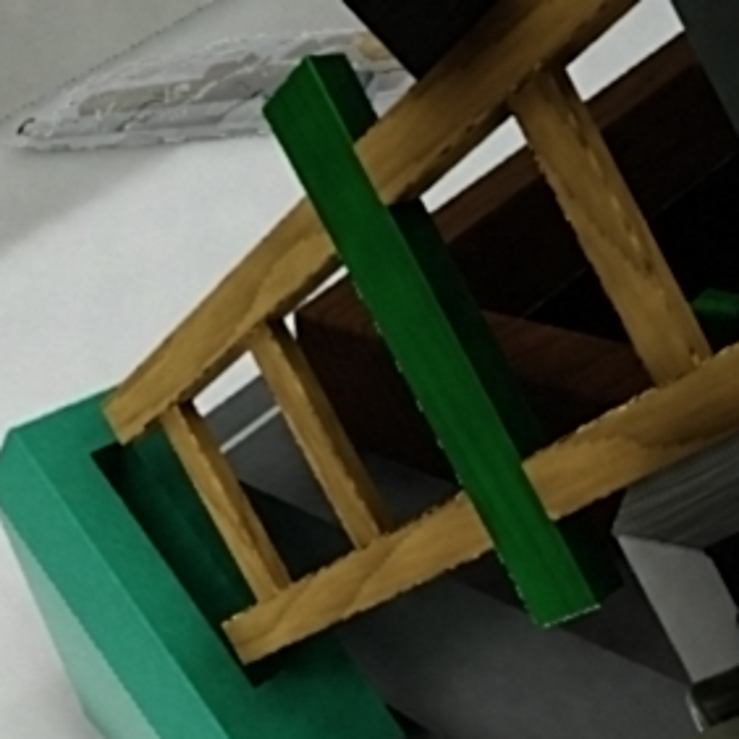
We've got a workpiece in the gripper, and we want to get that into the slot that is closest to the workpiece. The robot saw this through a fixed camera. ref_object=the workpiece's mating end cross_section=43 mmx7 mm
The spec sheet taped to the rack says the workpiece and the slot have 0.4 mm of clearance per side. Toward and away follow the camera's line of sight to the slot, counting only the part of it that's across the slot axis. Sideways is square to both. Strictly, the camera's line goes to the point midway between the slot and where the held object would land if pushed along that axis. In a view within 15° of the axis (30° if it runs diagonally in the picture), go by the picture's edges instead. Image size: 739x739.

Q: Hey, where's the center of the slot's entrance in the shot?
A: [188, 559]
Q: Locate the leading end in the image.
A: [186, 529]
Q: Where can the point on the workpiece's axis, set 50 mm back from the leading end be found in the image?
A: [484, 318]
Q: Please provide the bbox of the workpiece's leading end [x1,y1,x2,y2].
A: [98, 394, 271, 666]
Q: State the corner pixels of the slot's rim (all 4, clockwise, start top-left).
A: [88, 453], [126, 436], [288, 666], [254, 689]
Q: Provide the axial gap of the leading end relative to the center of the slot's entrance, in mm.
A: 5.1 mm
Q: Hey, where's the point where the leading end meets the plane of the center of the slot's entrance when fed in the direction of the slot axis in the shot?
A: [171, 547]
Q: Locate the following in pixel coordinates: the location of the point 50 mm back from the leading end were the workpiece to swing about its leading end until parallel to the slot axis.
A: [412, 266]
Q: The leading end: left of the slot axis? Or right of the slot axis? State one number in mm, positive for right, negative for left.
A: -3.2
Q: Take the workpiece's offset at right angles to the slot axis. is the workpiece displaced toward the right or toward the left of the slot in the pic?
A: toward the left
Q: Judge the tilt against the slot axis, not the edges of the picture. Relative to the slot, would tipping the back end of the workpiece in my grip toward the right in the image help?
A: No
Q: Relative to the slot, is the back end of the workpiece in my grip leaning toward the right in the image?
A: Yes
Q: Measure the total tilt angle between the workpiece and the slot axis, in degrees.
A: 11°
